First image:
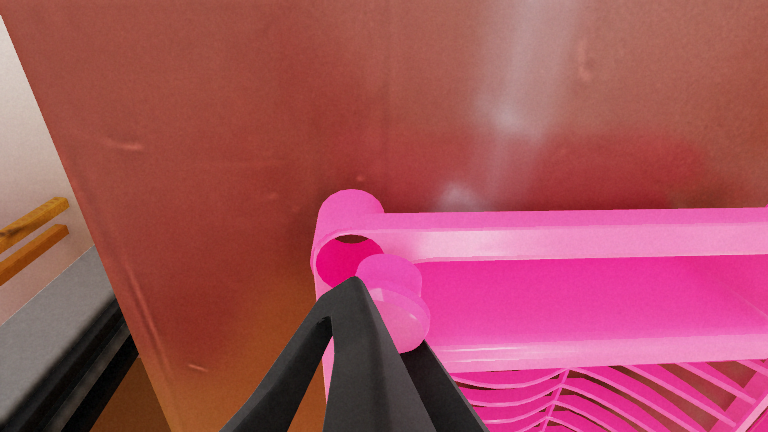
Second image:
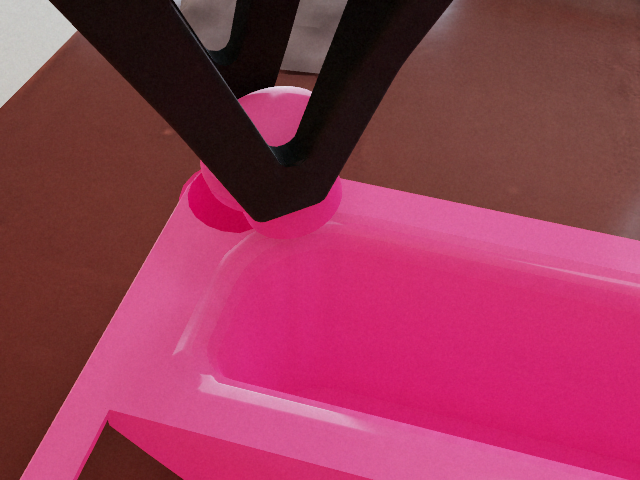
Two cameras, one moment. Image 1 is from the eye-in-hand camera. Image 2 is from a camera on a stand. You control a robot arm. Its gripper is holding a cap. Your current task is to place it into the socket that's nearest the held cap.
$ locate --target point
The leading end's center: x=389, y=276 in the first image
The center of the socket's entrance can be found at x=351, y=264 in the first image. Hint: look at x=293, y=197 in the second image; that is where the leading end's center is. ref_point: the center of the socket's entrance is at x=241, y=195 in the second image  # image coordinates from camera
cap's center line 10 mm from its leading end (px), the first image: x=384, y=301
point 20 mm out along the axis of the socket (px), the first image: x=350, y=305
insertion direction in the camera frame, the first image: [-0.07, -0.48, 0.87]
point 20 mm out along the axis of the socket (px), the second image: x=238, y=124
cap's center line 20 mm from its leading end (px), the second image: x=266, y=134
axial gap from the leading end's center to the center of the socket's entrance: 5 mm
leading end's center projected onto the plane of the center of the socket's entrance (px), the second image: x=292, y=213
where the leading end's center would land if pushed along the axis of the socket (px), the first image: x=388, y=268
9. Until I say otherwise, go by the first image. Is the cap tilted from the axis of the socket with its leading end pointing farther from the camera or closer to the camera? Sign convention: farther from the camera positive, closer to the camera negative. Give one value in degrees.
-11
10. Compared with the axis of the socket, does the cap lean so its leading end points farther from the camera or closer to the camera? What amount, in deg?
closer, 11°
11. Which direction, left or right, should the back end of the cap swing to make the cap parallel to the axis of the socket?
right
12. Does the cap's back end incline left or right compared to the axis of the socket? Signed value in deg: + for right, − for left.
-15
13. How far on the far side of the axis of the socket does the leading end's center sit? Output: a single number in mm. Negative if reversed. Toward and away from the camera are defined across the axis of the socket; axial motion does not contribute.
3
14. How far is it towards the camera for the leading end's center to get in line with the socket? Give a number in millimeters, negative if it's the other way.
3
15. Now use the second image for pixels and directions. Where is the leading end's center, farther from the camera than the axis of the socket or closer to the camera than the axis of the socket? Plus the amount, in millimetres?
closer, 6 mm
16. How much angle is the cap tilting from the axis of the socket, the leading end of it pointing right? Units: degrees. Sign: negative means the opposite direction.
17
